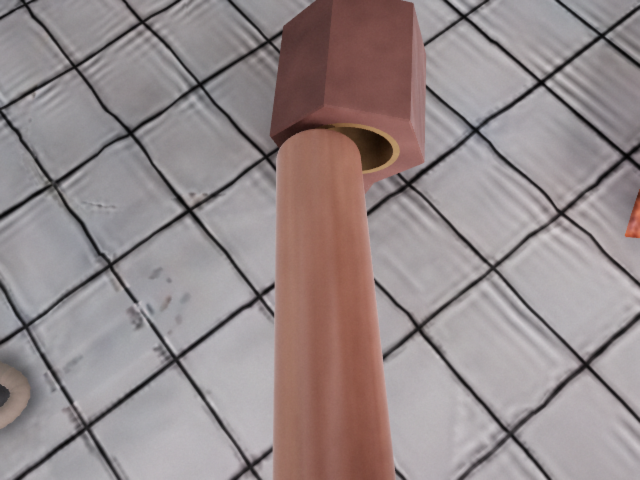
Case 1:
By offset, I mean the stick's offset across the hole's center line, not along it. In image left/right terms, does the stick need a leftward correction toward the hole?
No

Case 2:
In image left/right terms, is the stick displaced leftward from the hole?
Yes

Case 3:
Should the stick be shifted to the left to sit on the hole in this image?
No

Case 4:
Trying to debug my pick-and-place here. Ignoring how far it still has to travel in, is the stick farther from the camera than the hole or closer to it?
Closer

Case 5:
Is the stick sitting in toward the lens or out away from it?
in

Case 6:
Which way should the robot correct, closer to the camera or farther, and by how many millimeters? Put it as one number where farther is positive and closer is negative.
+5 mm

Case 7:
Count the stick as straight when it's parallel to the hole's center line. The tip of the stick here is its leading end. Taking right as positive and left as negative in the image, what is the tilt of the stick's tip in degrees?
-6°

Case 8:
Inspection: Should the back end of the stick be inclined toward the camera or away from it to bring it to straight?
The back end should be inclined 16° away from the camera.

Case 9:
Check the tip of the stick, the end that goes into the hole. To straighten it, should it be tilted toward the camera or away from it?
Toward the camera
